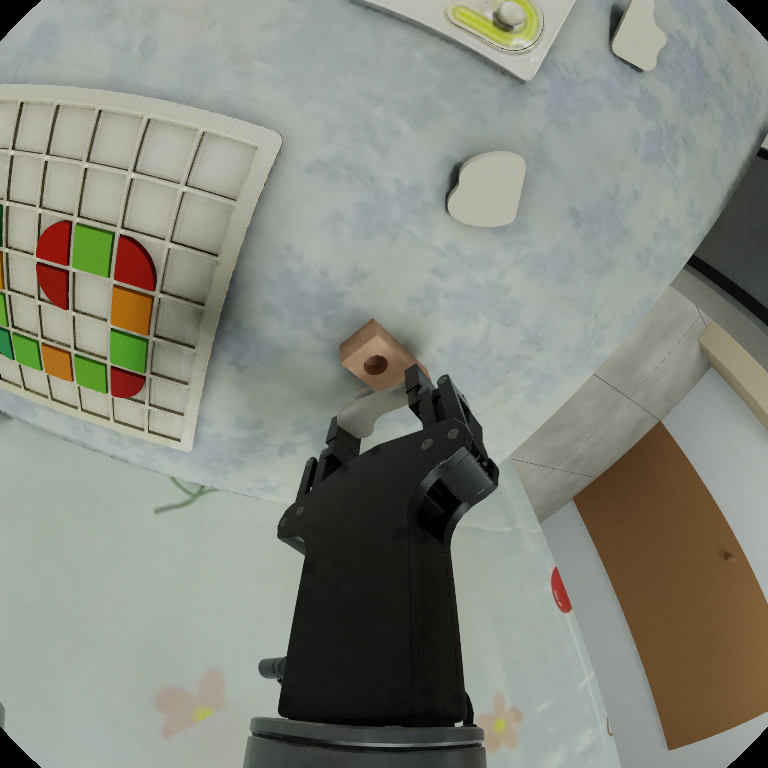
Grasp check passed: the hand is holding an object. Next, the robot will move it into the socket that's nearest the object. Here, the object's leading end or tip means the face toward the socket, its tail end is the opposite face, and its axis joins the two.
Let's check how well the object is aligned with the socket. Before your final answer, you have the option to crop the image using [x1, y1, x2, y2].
[310, 330, 410, 430]
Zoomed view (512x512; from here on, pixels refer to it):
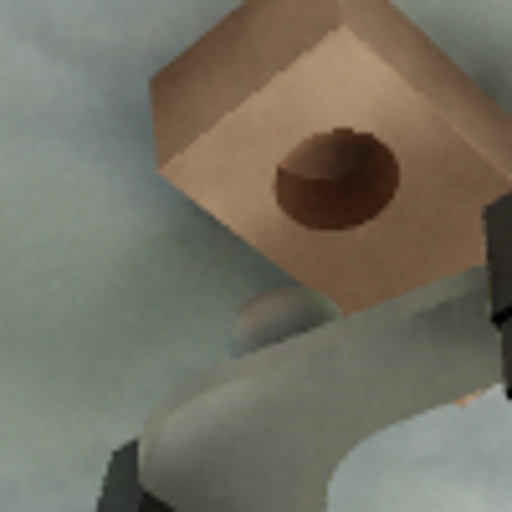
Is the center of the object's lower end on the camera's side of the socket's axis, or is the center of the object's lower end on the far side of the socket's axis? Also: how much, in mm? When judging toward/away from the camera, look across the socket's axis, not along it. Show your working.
Leading end at (281, 315), socket at (337, 181)
Gap along the axis ≈ 16.3 mm
Pushed straight in, it lands at (265, 215)
Its miss has a component of 20.3 px away from the camera
Scale that way ≈ 7.04 px/mm
Offset = 20.3 / 7.04 = 2.9 mm
Final answer: Far side, 2.9 mm
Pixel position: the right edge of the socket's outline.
(400, 169)
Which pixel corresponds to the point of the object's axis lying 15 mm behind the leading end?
(300, 419)
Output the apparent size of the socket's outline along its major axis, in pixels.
128 px
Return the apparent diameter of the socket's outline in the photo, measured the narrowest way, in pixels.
99 px
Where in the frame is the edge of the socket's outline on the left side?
(274, 193)
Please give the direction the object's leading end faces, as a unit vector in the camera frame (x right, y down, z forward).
[-0.16, -0.66, 0.73]
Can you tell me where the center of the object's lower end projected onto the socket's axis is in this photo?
(358, 279)
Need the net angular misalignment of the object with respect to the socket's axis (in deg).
1 degree
